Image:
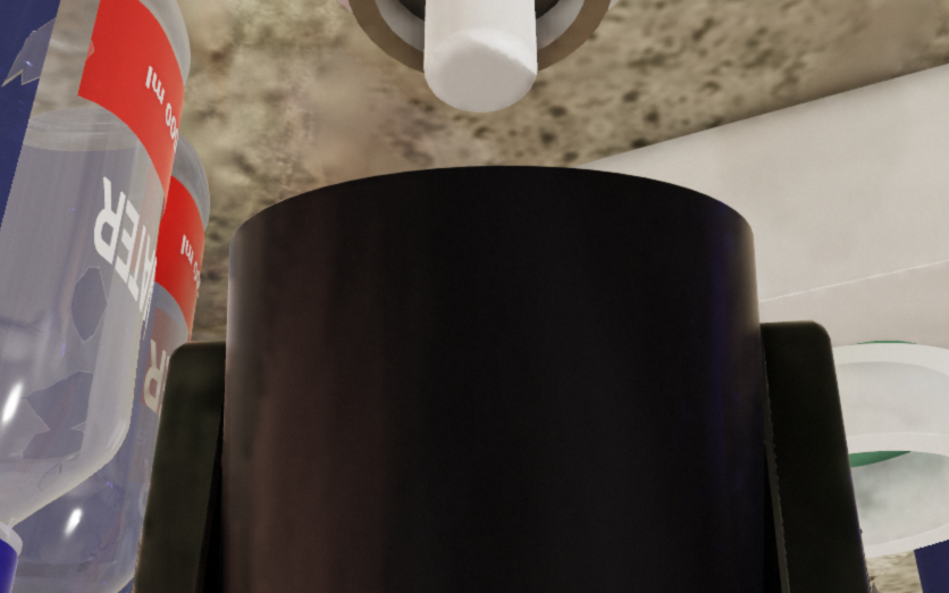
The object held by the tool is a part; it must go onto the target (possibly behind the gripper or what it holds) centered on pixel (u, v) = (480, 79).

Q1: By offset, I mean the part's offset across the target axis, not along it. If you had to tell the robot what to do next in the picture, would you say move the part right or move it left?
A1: I'd say move it left.
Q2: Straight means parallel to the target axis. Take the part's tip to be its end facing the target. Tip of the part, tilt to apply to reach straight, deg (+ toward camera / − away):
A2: -19°
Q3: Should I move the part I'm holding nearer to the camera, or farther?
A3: I should move it nearer.
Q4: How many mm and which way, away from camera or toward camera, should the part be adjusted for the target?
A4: 5.3 mm toward the camera.
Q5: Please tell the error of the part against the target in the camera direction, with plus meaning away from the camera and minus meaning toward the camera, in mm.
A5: +5.3 mm
